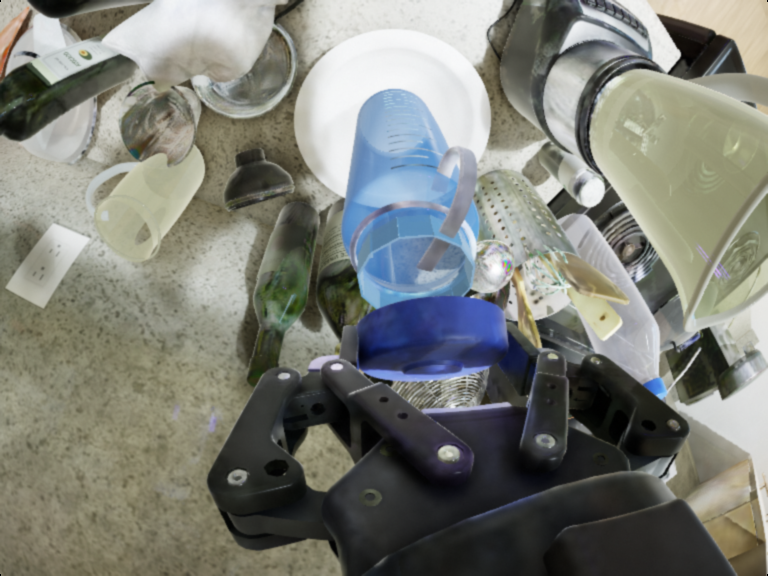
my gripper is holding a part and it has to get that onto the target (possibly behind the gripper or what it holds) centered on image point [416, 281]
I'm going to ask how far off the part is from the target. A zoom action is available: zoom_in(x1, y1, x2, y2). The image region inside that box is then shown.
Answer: zoom_in(360, 150, 580, 370)
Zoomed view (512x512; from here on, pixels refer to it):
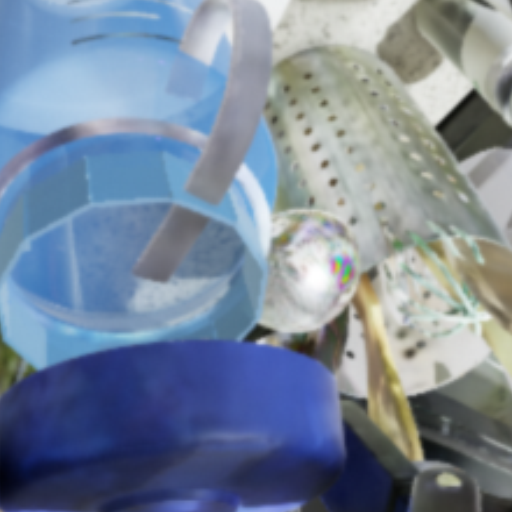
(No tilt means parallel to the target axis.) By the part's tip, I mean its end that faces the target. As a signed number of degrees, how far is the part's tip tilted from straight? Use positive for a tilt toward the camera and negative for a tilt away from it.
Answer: +14°
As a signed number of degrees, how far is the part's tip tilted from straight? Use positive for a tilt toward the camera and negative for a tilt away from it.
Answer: +14°
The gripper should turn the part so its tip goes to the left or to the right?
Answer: So the tip goes to the left.
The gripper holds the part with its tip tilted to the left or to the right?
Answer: The tip is tilted to the right.
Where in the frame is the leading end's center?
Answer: [166, 411]
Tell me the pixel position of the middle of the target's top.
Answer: [132, 305]
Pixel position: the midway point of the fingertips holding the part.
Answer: [156, 430]
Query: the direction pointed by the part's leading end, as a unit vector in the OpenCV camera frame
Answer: [-0.02, -0.88, 0.47]
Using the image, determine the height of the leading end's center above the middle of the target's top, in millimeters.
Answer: 33
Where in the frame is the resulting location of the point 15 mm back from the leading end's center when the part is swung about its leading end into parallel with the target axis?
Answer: [174, 471]
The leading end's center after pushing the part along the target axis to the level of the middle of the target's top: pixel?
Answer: [148, 300]
